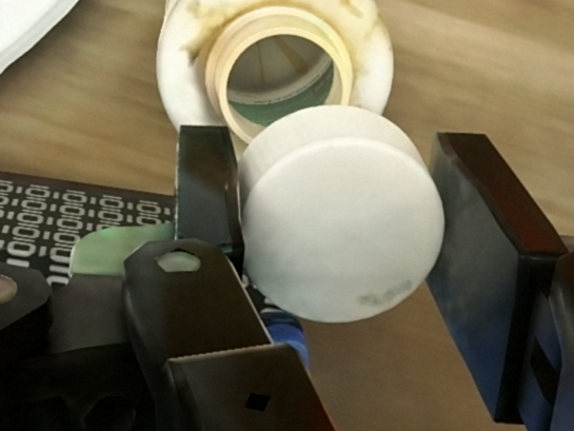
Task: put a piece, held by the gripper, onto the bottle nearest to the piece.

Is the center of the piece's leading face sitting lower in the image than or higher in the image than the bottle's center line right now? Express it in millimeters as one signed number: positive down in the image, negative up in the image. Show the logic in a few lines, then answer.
Leading end at x=327, y=196, bottle at x=284, y=91
Gap along the axis ≈ 33.1 mm
Pushed straight on, it lands at x=304, y=137
Its miss has a component of 45.7 px down in the image
Scale that way ≈ 5.99 px/mm
Offset = 45.7 / 5.99 = 7.6 mm
Final answer: +7.6

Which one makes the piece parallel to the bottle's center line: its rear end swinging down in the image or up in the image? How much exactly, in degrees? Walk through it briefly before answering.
Leading end at x=327, y=196
10 mm back along its center line: x=339, y=231
If it were straight, that would be at x=336, y=219
The difference has a component of 11.8 px down in the image
At about 7.45 px/mm, that's 11.8 / 7.45 = 1.6 mm
Its rear end leans asin(1.6 / 10) = 9° that way, so its leading end points up in the image
Final answer: Up, 9 degrees

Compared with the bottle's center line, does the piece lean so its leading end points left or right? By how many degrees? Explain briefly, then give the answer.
Leading end at x=327, y=196
10 mm back along its center line: x=339, y=231
If it were straight, that would be at x=336, y=219
The difference has a component of 4.2 px right
At about 7.79 px/mm, that's 4.2 / 7.79 = 0.5 mm
Its rear end leans asin(0.5 / 10) = 3° that way, so its leading end points left
Final answer: Left, 3 degrees
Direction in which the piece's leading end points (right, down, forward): [-0.02, -0.32, 0.95]
